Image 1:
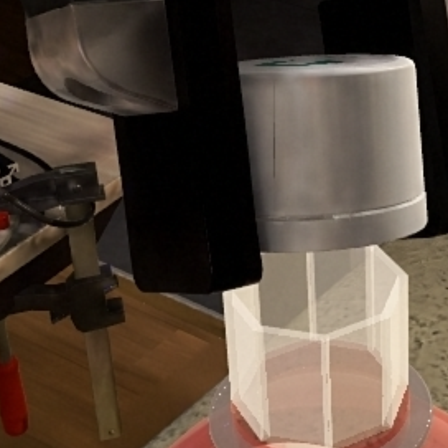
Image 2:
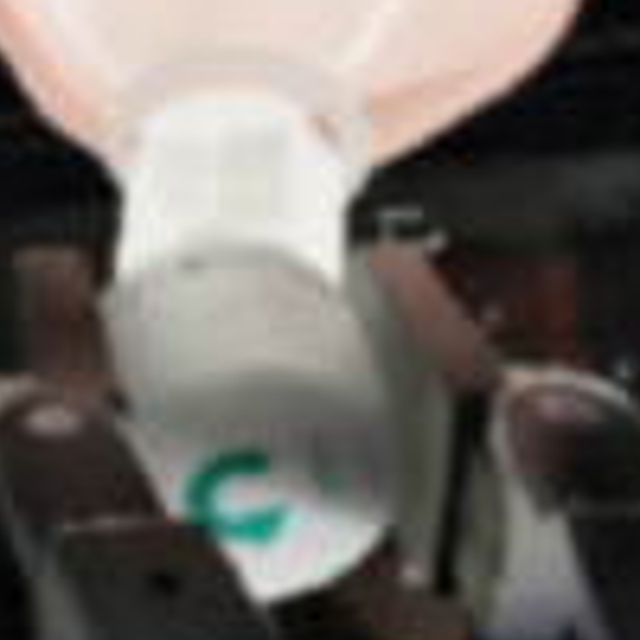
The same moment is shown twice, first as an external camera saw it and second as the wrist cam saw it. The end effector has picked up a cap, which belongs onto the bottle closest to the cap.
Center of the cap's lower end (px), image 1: [313, 228]
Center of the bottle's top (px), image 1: [315, 283]
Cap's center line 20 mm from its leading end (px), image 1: [305, 84]
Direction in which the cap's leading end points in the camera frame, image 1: [0.05, 0.99, 0.10]
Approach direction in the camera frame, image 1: [-0.02, 0.89, 0.46]
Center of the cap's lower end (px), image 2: [216, 356]
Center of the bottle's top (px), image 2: [223, 290]
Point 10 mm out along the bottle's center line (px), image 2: [218, 360]
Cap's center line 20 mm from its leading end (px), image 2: [251, 471]
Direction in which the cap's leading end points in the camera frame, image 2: [-0.03, -0.50, 0.87]
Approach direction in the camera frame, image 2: [0.16, -0.75, 0.64]
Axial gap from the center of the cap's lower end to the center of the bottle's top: 9 mm
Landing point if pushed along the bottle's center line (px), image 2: [221, 291]
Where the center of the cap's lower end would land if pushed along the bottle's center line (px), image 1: [314, 284]
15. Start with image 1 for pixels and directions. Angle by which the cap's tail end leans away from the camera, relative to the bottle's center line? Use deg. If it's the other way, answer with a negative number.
22
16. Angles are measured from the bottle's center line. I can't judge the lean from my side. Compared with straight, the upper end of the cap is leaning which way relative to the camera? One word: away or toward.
away
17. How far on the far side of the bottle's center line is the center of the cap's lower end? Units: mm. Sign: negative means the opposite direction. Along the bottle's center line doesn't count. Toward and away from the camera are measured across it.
0
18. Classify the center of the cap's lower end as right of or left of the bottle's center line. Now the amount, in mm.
0 mm
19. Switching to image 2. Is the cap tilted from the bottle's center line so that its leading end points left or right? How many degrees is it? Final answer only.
Left, 12°
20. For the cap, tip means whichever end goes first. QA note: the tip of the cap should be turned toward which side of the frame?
Right
